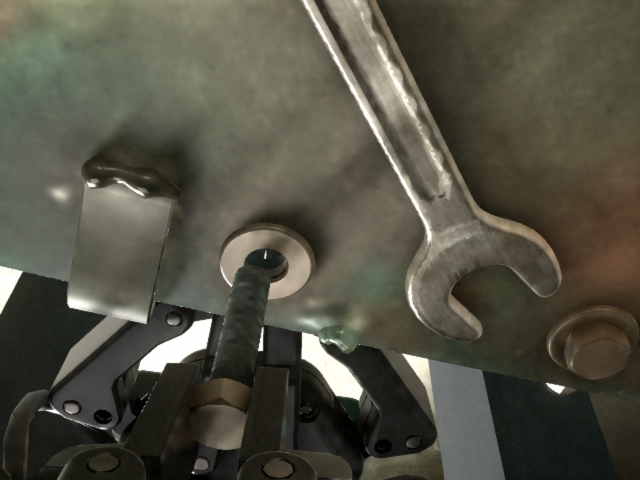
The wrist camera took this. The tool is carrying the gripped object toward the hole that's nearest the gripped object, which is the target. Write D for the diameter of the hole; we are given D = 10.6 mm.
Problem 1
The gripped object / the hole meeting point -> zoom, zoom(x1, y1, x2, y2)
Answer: zoom(140, 230, 290, 380)
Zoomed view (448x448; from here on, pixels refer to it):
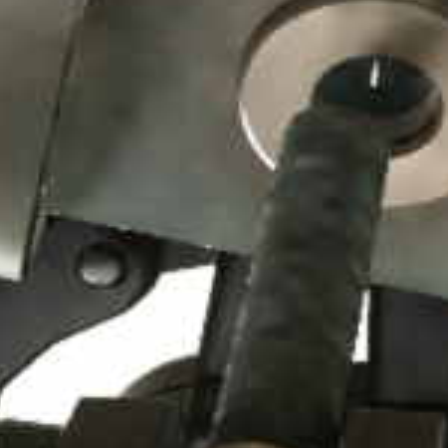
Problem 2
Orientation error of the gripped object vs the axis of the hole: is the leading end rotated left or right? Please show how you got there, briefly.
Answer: Leading end at (338, 139)
30 mm back along its center line: (281, 407)
If it were straight, that would be at (302, 403)
The difference has a component of 20.3 px left
At about 13.83 px/mm, that's 20.3 / 13.83 = 1.5 mm
Its rear end leans asin(1.5 / 30) = 3° that way, so its leading end points right
Answer: Right
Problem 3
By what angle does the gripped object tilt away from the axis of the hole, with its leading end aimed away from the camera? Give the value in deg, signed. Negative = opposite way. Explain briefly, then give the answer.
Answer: If it were straight, the gripped object would be seen about 40° from end-on
It's seen about 41° from end-on
Its rear end leans 41 - 40 = 1° farther from the camera, so its leading end points closer to the camera
Answer: -1
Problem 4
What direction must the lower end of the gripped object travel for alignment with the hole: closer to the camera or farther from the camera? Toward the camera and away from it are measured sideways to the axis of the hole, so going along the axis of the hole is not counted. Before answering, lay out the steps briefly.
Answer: Leading end at (338, 139), hole at (377, 107)
Gap along the axis ≈ 1.5 mm
Pushed straight in, it lands at (339, 128)
Its miss has a component of 25.3 px farther from the camera
Scale that way ≈ 9.29 px/mm
Offset = 25.3 / 9.29 = 2.7 mm
Answer: Closer
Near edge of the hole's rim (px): (384, 54)
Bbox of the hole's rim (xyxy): [310, 54, 444, 159]
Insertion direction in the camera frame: [0.02, -0.60, 0.80]
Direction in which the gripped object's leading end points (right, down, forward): [0.07, -0.61, 0.79]
